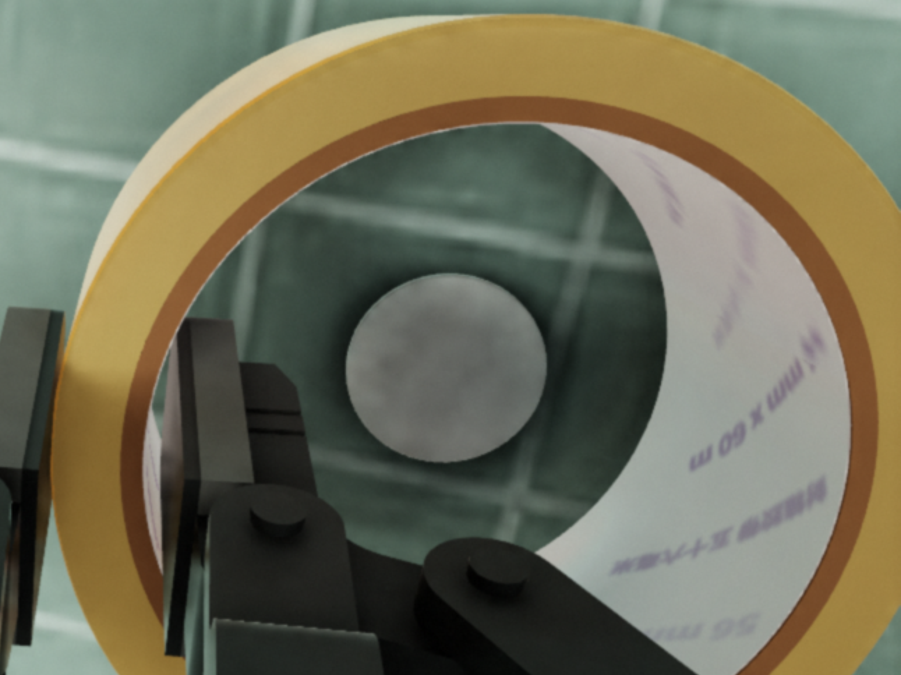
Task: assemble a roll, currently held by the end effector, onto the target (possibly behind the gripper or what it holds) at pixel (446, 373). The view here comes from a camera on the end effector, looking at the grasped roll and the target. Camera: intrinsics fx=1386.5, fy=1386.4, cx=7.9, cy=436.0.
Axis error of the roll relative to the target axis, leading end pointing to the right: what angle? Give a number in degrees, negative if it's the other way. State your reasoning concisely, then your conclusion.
Leading end at [400, 356]
50 mm back along its center line: [478, 460]
If it were straight, that would be at [431, 455]
The difference has a component of 47.0 px to the right
At about 9.41 px/mm, that's 47.0 / 9.41 = 5.0 mm
Its rear end leans asin(5.0 / 50) = 6° that way, so its leading end points to the left
So: -6
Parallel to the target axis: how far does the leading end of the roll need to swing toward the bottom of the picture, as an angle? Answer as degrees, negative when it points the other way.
0
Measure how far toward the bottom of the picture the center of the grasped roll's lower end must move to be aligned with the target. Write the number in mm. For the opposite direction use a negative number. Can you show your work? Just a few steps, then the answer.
Leading end at [400, 356], target at [446, 373]
Gap along the axis ≈ 4.8 mm
Pushed straight on, it lands at [398, 349]
Its miss has a component of 22.3 px toward the top of the picture
Scale that way ≈ 6.6 px/mm
Offset = 22.3 / 6.6 = 3.4 mm
So: 3.4
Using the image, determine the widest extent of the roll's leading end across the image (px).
677
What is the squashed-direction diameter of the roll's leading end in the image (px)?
627
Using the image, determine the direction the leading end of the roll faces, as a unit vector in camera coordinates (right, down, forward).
[0.10, -0.29, 0.95]
